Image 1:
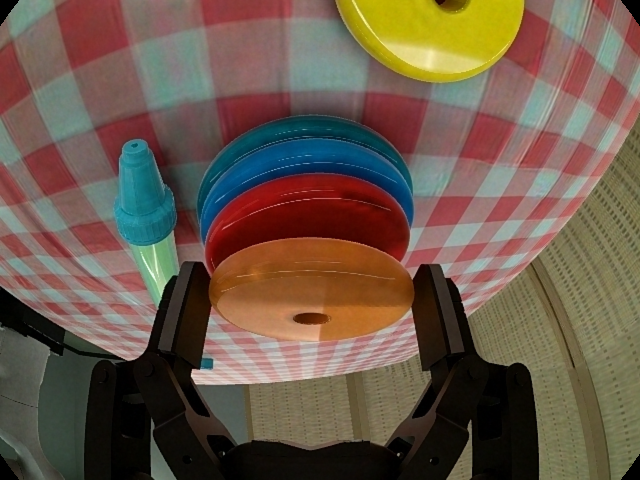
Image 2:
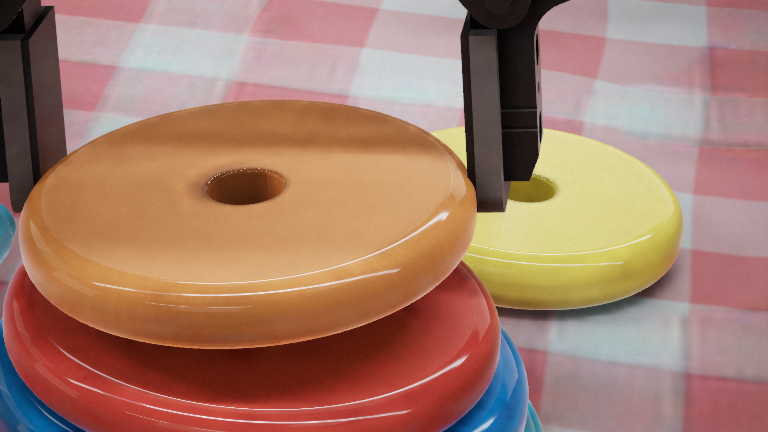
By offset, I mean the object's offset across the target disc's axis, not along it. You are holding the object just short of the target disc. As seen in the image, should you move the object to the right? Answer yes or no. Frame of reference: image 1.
Yes
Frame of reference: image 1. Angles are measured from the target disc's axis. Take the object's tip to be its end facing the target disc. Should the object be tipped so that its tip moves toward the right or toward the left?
Its tip should move toward the left.
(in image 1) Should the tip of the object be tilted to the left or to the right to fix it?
The tip should be tilted to the left.
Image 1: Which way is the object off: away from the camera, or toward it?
away
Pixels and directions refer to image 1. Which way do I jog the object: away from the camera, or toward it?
toward
